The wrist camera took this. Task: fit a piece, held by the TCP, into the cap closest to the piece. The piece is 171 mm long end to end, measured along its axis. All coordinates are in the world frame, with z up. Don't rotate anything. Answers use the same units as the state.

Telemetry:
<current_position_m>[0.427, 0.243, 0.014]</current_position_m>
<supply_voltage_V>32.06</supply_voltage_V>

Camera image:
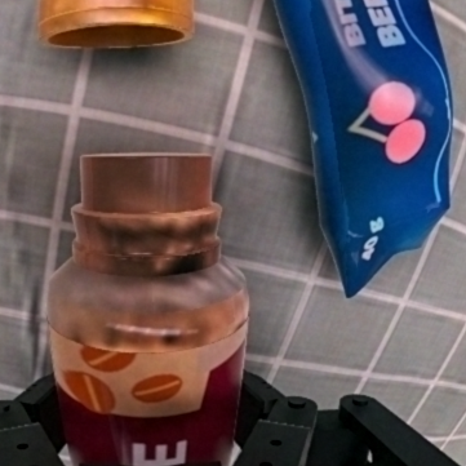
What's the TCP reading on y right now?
0.243
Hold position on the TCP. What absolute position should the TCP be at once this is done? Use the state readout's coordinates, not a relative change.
[0.427, 0.243, 0.014]
